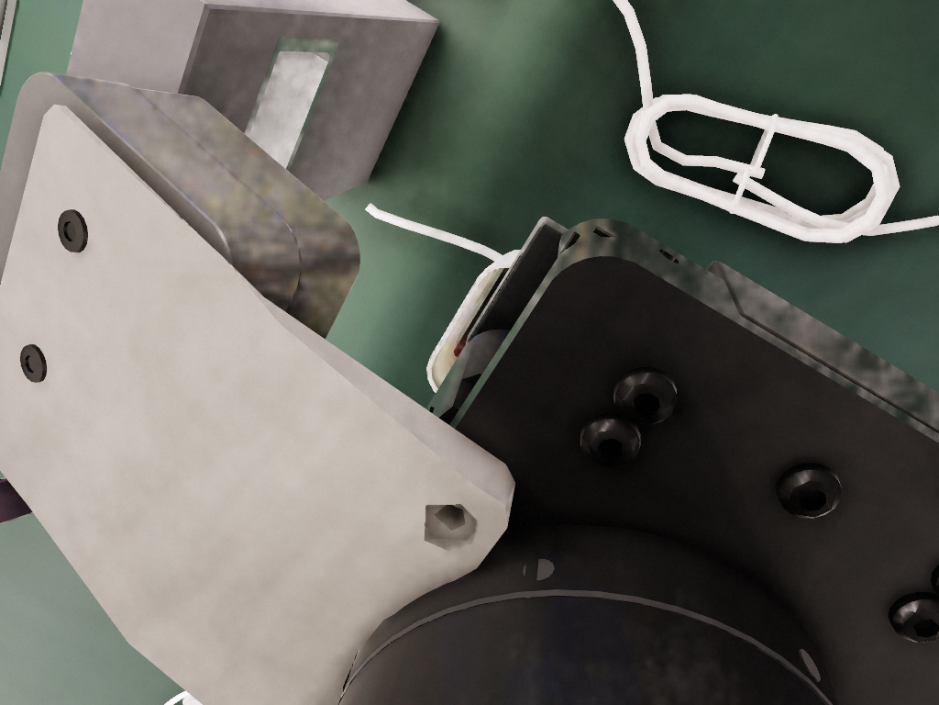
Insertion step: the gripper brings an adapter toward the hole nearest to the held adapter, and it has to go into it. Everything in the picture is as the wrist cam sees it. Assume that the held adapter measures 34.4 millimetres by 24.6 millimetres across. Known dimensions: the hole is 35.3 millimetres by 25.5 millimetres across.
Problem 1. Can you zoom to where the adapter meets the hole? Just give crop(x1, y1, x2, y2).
crop(120, 0, 620, 500)
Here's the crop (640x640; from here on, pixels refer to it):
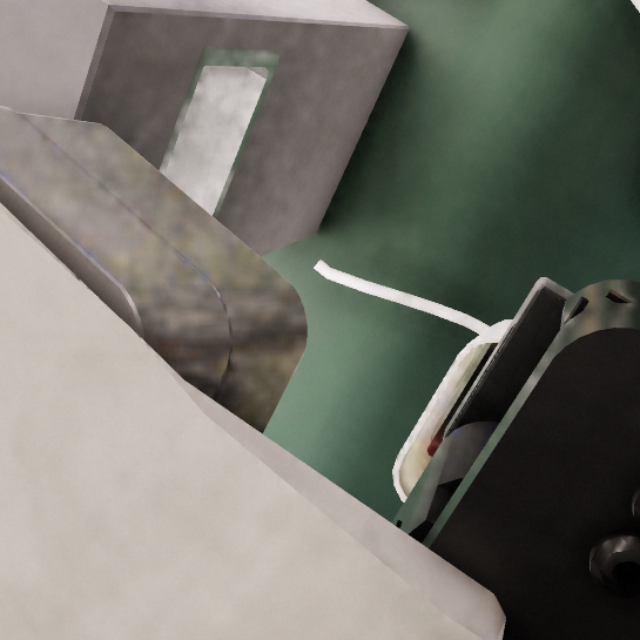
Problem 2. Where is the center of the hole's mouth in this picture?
(205, 158)
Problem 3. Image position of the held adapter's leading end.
(441, 391)
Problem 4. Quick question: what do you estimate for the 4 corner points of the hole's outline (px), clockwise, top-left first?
(204, 65), (272, 63), (206, 231), (135, 255)
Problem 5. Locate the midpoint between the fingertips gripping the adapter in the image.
(599, 462)
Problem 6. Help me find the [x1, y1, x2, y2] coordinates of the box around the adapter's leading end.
[385, 313, 493, 475]
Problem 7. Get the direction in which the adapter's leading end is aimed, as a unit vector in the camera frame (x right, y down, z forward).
[-0.85, -0.53, 0.02]
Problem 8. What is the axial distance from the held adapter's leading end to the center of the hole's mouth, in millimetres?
58 mm
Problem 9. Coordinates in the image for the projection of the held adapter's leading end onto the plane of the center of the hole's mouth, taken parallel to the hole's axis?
(167, 221)
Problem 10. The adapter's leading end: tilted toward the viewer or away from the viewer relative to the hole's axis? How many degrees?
toward, 1 degree
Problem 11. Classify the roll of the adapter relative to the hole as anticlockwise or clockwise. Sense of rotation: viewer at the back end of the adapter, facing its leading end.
clockwise
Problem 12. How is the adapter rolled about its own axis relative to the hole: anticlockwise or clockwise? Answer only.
clockwise
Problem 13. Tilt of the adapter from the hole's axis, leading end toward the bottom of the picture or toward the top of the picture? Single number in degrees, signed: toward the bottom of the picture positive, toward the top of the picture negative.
0
